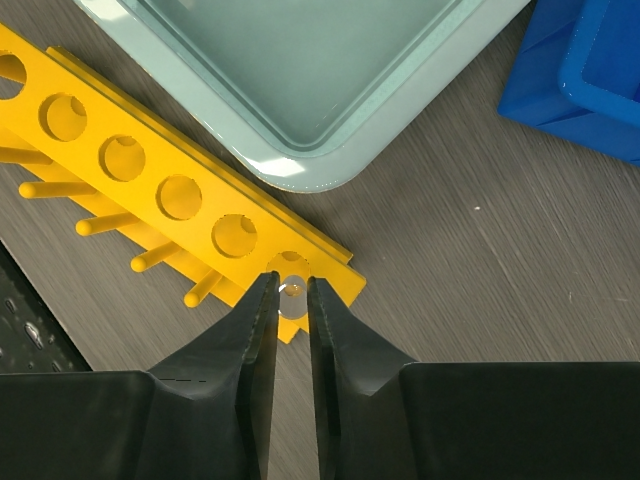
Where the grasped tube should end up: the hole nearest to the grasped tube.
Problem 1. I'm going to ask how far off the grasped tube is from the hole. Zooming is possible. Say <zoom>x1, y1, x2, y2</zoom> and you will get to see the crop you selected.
<zoom>230, 210, 350, 330</zoom>
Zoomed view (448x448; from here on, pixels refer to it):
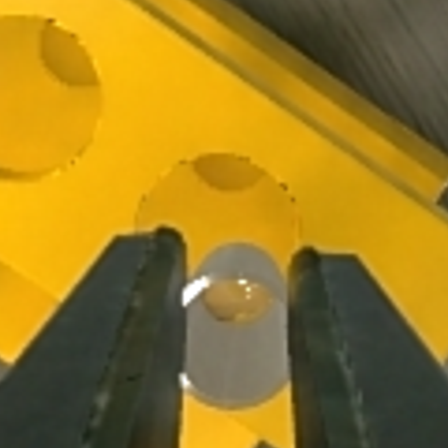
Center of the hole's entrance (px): (218, 237)
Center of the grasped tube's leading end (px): (238, 284)
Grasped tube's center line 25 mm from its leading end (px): (237, 298)
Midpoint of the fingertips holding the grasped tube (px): (231, 222)
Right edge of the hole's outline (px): (300, 236)
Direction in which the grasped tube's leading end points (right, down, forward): [-0.05, 0.04, 1.00]
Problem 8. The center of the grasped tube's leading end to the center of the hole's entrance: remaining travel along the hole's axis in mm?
Can't tell exactly when looking along the axis: roughly 0 to 14 mm. A side view would settle it.
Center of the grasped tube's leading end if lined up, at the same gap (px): (217, 242)
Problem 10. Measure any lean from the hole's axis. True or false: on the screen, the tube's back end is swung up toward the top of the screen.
True
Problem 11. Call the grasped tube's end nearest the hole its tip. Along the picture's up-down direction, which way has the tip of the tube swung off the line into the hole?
Downward
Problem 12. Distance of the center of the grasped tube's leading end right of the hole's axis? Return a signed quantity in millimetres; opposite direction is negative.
+2.7
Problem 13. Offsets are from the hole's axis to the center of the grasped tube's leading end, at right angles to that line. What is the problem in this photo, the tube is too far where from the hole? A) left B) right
B
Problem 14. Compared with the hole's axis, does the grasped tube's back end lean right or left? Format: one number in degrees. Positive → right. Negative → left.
+0.7
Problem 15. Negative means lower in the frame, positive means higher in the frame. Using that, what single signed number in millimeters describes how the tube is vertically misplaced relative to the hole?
-5.6 mm
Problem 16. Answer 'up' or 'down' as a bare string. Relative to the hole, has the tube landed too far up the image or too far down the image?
down
